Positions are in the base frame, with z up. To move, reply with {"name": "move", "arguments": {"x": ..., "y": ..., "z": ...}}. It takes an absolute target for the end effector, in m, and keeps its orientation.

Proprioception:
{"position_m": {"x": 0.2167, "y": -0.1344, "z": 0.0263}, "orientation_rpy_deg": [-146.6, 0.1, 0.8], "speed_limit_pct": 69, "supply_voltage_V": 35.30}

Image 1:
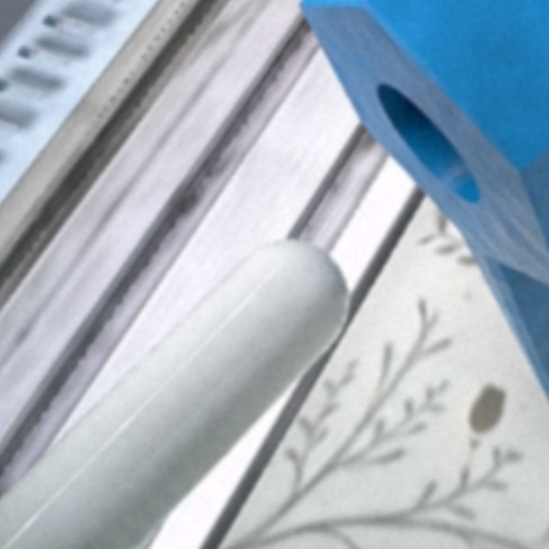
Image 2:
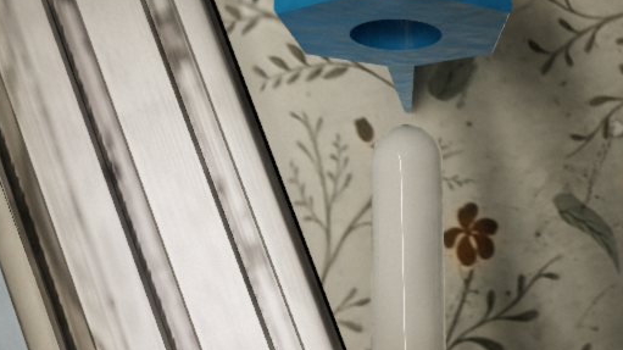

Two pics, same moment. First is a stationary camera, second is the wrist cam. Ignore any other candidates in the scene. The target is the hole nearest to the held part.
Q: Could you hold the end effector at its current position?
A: {"name": "move", "arguments": {"x": 0.2167, "y": -0.1344, "z": 0.0263}}
